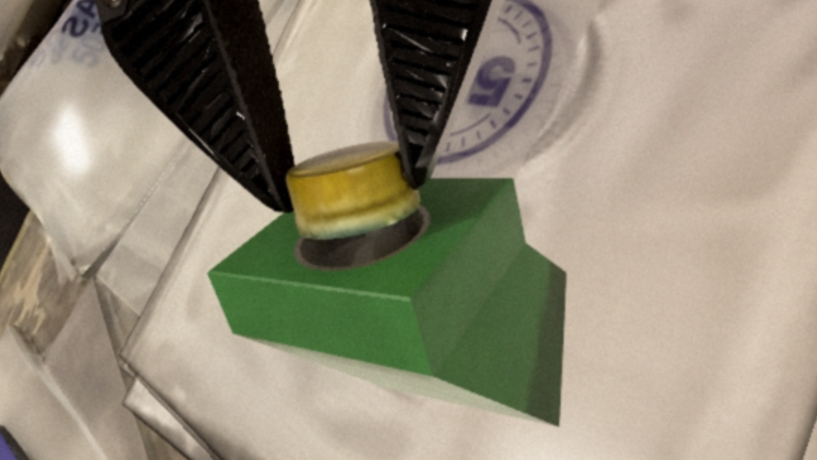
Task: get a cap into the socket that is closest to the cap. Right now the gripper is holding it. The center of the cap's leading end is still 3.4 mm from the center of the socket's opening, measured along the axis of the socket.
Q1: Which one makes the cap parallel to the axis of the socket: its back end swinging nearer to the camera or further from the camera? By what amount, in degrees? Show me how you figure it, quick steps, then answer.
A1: Leading end at [359, 215]
10 mm back along its center line: [348, 173]
If it were straight, that would be at [346, 175]
The difference has a component of 2.3 px further from the camera
At about 1.57 px/mm, that's 2.3 / 1.57 = 1.5 mm
Its back end leans asin(1.5 / 10) = 9° that way, so its leading end points nearer to the camera
Answer: 9° nearer

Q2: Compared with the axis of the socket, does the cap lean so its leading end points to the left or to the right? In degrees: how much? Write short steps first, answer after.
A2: Leading end at [359, 215]
10 mm back along its center line: [348, 173]
If it were straight, that would be at [346, 175]
The difference has a component of 2.1 px to the right
At about 4.53 px/mm, that's 2.1 / 4.53 = 0.5 mm
Its back end leans asin(0.5 / 10) = 3° that way, so its leading end points to the left
Answer: 3° left

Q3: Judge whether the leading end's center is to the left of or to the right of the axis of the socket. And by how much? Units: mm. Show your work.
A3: Leading end at [359, 215], socket at [361, 232]
Gap along the axis ≈ 3.4 mm
Pushed straight in, it lands at [362, 228]
Its miss has a component of 2.9 px to the right
Scale that way ≈ 4.41 px/mm
Offset = 2.9 / 4.41 = 0.7 mm
Answer: 0.7 mm right

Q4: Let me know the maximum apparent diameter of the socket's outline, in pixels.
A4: 129

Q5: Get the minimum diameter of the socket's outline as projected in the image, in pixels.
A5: 56

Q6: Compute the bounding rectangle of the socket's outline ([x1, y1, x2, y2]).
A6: [299, 202, 423, 267]

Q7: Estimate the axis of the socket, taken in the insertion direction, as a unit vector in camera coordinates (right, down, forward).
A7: [0.27, 0.88, 0.38]

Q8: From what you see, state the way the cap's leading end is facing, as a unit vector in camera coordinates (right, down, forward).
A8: [0.24, 0.94, 0.24]
